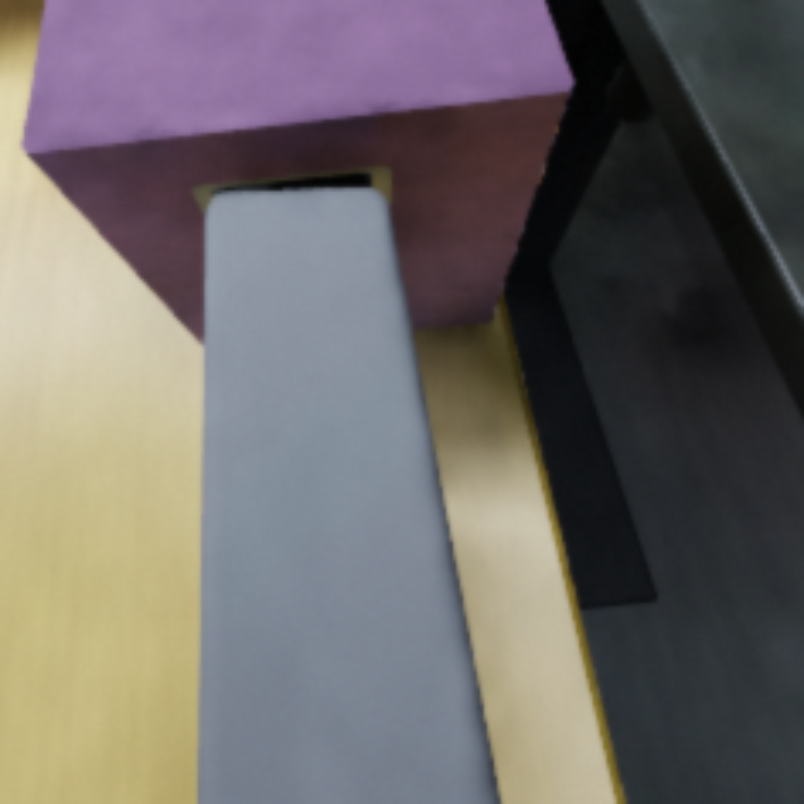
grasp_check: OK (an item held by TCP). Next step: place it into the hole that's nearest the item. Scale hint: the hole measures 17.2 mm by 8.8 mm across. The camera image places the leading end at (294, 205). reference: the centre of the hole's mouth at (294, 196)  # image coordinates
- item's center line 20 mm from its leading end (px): (313, 443)
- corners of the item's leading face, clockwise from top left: (205, 190), (377, 172), (379, 219), (219, 235)
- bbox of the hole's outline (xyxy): [209, 171, 374, 219]
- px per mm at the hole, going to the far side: 3.7
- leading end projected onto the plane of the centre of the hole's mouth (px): (290, 150)
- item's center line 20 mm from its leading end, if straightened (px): (313, 453)

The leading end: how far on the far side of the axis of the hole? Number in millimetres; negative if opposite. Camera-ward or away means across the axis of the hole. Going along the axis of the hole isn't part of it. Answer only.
-11.2

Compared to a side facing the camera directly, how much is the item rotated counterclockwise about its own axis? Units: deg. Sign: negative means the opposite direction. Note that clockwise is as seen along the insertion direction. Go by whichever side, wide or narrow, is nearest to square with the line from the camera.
3

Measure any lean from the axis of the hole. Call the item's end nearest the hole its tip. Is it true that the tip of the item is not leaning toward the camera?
Yes
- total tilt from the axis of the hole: 10°
